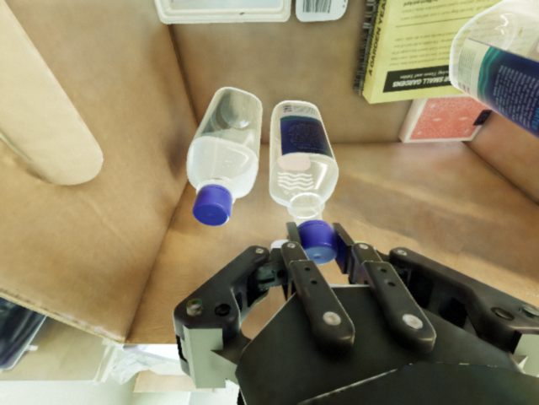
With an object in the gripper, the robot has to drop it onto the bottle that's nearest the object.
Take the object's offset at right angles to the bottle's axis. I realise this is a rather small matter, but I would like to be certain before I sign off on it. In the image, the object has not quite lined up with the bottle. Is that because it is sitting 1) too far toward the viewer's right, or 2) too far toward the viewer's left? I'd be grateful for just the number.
1
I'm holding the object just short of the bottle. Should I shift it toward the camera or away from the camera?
I should shift it away from the camera.
